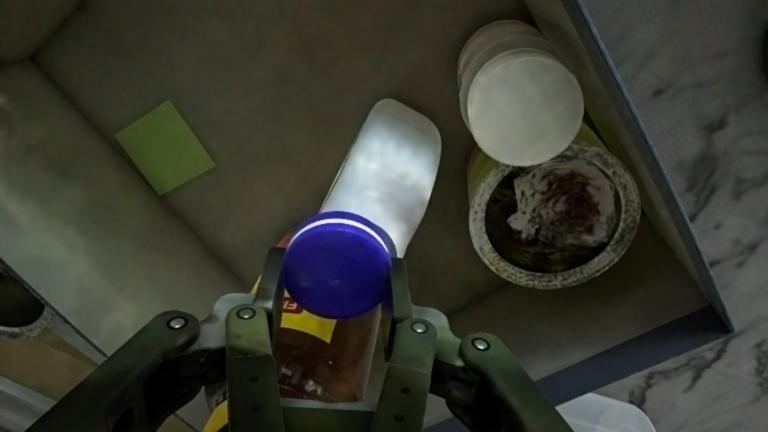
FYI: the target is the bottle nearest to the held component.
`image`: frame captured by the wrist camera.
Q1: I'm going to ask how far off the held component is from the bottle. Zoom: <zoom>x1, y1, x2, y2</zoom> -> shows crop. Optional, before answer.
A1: <zoom>280, 160, 450, 330</zoom>
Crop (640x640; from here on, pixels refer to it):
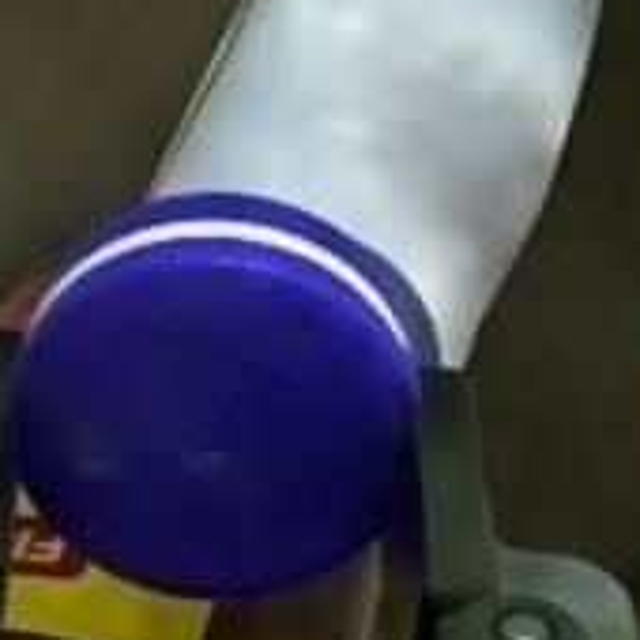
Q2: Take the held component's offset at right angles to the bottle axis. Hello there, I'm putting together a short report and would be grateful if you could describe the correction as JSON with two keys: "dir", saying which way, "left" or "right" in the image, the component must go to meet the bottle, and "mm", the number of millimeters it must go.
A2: {"dir": "right", "mm": 6.2}
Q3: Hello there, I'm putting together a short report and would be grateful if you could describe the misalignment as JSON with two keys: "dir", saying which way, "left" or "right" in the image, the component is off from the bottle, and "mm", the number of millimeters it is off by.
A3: {"dir": "left", "mm": 6.2}
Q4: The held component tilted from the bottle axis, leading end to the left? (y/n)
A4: yes
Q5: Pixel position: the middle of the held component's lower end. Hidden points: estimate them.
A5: (223, 362)
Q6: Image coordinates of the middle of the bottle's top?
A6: (287, 358)
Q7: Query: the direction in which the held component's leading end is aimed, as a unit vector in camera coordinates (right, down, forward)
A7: [-0.01, -0.46, 0.89]
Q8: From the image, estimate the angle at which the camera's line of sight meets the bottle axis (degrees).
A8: 32
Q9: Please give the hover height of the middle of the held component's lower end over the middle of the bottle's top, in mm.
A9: 4.3
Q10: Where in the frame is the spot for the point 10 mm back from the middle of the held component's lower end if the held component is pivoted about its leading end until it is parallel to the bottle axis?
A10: (204, 414)
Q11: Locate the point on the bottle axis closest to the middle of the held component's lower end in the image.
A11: (281, 379)
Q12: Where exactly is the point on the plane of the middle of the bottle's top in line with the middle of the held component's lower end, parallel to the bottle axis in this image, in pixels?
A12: (231, 341)
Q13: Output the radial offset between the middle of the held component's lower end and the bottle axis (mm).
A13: 6.2
